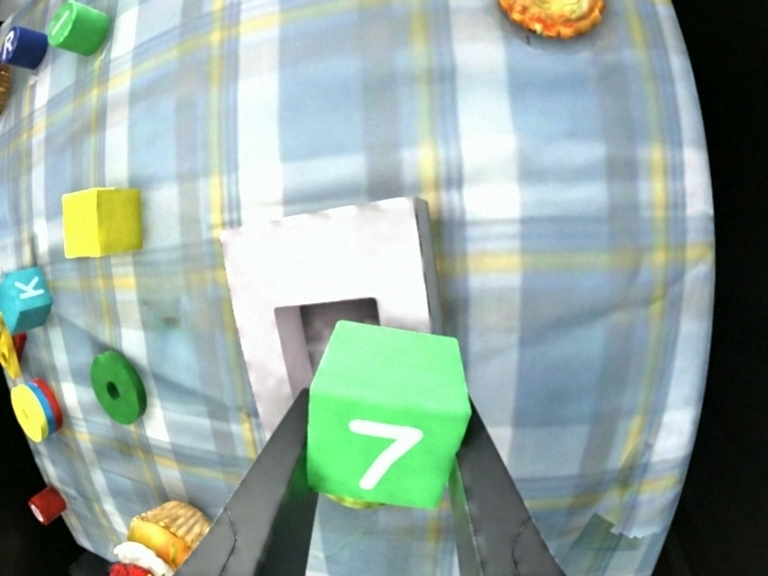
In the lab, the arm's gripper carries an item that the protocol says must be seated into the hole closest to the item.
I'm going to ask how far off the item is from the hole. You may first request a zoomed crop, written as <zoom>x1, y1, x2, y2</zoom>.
<zoom>200, 110, 640, 550</zoom>
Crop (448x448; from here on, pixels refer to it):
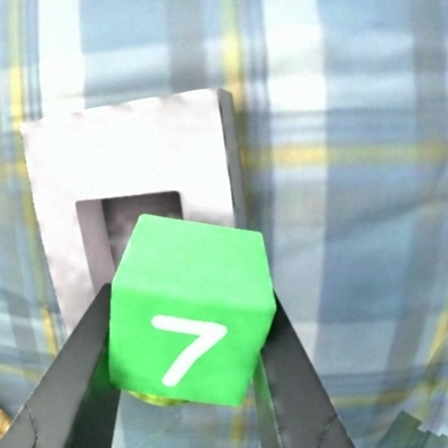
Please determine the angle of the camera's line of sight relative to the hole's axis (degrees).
28°
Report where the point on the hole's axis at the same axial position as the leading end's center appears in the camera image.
[124, 259]
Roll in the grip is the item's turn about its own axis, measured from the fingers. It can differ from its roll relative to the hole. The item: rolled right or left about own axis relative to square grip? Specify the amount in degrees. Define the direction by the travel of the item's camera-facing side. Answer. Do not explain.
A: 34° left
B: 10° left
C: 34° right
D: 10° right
D
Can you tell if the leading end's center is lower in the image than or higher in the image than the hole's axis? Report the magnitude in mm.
lower, 2 mm
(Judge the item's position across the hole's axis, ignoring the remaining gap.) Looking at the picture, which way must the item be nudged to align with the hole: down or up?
Up
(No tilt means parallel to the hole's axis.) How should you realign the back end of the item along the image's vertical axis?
Tilt it up
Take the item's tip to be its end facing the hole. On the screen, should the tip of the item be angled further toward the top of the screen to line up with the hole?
No
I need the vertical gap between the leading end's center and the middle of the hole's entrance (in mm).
8 mm
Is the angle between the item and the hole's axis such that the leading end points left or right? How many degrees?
left, 7°
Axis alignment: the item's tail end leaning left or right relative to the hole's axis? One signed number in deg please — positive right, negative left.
7
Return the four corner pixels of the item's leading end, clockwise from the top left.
[140, 212], [262, 231], [238, 324], [131, 308]
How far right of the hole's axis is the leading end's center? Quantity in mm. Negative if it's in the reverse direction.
19
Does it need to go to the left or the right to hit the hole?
left
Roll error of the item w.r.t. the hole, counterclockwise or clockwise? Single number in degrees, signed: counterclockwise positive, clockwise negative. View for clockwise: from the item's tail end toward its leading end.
-18
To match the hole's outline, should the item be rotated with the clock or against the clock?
against
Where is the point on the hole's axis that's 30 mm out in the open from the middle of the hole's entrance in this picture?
[91, 295]
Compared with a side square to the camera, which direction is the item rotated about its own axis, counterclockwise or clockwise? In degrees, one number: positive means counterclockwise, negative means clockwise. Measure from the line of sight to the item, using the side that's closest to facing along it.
-3
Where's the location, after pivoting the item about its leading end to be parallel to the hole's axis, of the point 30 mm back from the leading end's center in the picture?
[164, 334]
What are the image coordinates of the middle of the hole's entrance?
[134, 249]
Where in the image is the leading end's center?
[192, 273]
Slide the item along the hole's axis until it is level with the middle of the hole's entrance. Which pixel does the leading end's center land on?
[198, 261]
